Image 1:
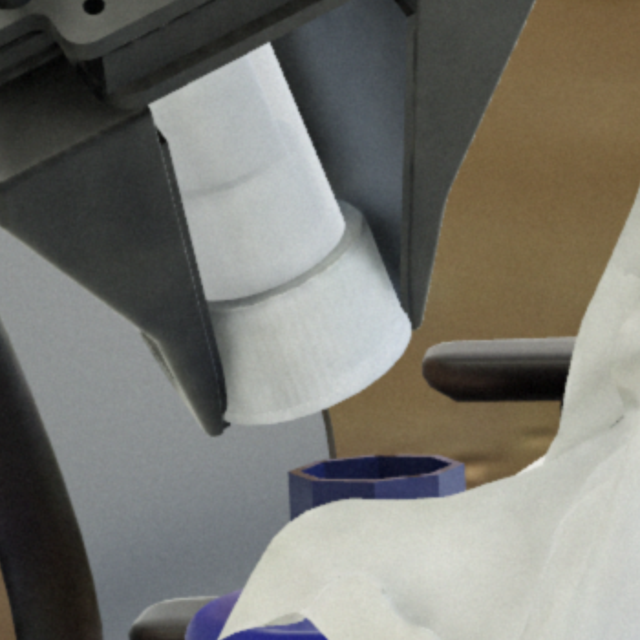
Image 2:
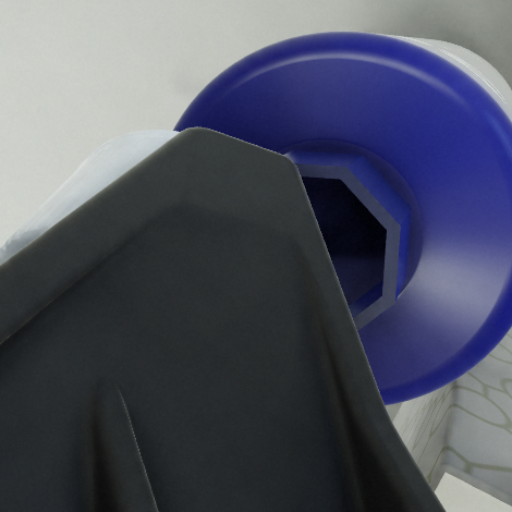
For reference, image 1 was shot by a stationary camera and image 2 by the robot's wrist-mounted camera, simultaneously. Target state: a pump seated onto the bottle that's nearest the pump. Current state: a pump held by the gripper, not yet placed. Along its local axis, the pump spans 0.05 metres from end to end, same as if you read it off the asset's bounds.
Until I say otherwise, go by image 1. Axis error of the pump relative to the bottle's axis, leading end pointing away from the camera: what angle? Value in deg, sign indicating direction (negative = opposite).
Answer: 19
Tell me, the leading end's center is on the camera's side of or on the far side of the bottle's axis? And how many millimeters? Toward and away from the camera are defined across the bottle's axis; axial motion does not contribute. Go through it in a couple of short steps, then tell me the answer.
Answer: Image 1: leading end at (309, 364), bottle at (376, 467)
Image 2: leading end at (186, 246), bottle at (302, 255)
Let g be the gap along the axis, d the offset away from image 1's camera, and s the offset to the right in image 1
s ≈ -7.8 mm
In image 1 it looks 13.5 mm out along the axis: 0.99 g + 0.15 d = 13.5
In image 2 it looks -9.1 mm across the axis (right is positive): -0.89 d + 0.45 s = -9.1
Solving: g = 12.7 mm, d = 6.3 mm
=> 6.3 mm to the far side
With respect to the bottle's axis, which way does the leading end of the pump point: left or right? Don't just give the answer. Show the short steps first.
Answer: Leading end at (309, 364)
30 mm back along its center line: (225, 164)
If it were straight, that would be at (297, 129)
The difference has a component of 72.6 px left
At about 7.97 px/mm, that's 72.6 / 7.97 = 9.1 mm
Its tail end leans asin(9.1 / 30) = 18° that way, so its leading end points right
=> Right
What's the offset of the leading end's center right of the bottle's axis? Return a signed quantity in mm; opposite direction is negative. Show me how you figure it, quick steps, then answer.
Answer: Leading end at (309, 364), bottle at (376, 467)
Gap along the axis ≈ 12.7 mm
Pushed straight on, it lands at (314, 463)
Its miss has a component of 61.5 px left
Scale that way ≈ 7.9 px/mm
Offset = 61.5 / 7.9 = 7.8 mm
=> -7.8
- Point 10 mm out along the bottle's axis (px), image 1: (372, 389)
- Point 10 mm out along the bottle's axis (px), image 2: (283, 274)
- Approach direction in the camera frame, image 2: [0.40, -0.14, 0.91]
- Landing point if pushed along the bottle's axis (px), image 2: (219, 225)
